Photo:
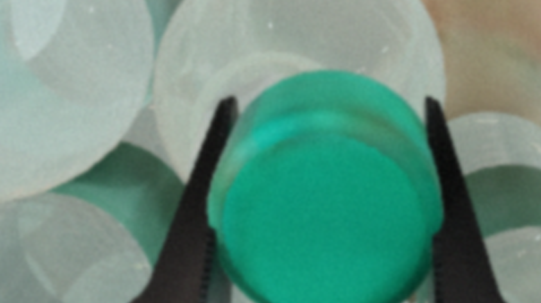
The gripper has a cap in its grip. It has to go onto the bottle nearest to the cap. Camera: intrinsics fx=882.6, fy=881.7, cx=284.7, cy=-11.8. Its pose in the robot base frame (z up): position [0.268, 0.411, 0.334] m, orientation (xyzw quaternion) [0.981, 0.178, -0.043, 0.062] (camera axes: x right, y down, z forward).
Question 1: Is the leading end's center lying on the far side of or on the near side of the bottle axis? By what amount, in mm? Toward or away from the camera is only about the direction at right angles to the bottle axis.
near side, 7.1 mm

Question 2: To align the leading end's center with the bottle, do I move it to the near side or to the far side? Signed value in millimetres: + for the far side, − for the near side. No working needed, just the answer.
7.1

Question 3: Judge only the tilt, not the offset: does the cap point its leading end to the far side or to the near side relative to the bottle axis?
near side

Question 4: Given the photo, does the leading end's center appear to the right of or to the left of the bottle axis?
right

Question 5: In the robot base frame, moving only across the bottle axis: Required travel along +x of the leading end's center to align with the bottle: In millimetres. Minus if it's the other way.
-9.5

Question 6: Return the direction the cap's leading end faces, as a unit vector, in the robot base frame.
[-0.04, 0.11, -0.99]

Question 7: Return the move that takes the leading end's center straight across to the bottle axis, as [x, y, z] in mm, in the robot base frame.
[-9.5, -7.8, 0.0]

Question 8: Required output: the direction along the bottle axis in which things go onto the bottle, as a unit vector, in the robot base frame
[0.00, 0.00, -1.00]
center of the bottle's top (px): (263, 166)
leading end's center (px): (330, 169)
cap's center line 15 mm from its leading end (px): (324, 218)
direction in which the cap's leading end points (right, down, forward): [0.10, -0.23, 0.97]
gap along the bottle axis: 12.9 mm
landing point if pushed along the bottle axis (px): (334, 144)
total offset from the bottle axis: 12.2 mm
